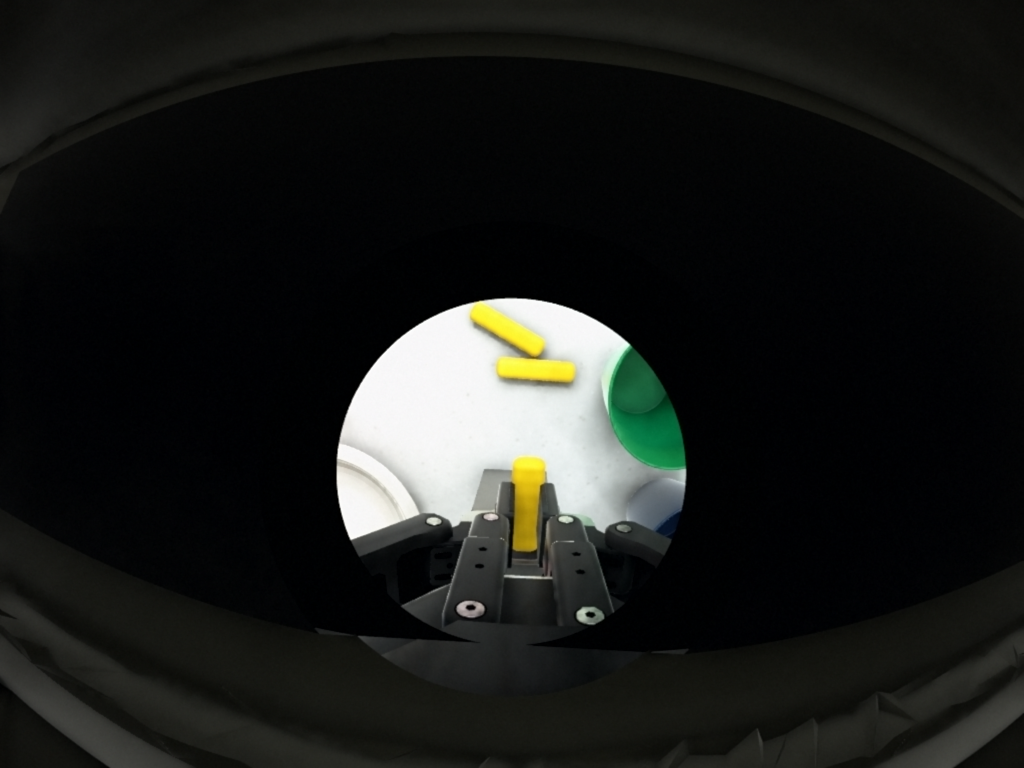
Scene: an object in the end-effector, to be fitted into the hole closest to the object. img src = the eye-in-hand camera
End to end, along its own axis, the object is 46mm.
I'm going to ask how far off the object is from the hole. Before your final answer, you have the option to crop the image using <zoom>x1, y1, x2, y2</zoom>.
<zoom>440, 440, 580, 580</zoom>
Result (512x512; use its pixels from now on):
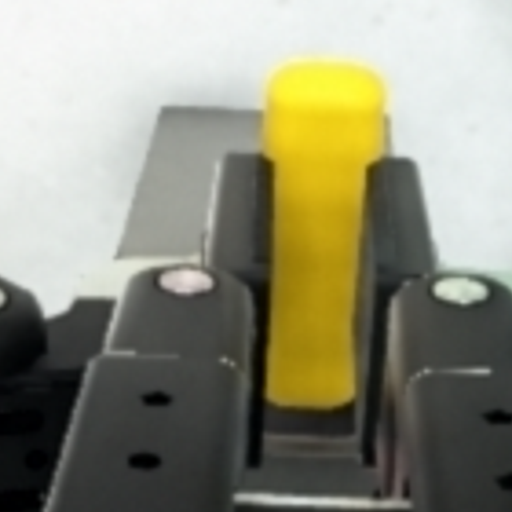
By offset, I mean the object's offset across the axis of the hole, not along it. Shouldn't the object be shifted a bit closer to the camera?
No
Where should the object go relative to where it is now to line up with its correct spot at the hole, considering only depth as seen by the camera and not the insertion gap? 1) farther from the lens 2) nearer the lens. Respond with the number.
1
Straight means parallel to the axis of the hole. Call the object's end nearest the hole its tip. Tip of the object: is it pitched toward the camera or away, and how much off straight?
Away, 8°
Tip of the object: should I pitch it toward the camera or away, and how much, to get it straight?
Toward, 8°
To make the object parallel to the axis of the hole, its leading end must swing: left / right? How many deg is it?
1° right
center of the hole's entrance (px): (308, 414)
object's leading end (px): (304, 395)
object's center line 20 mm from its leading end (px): (315, 261)
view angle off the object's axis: 53°
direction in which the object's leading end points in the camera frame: [-0.05, 0.96, 0.27]
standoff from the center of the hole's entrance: 3.6 mm
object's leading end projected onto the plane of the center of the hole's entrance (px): (303, 420)
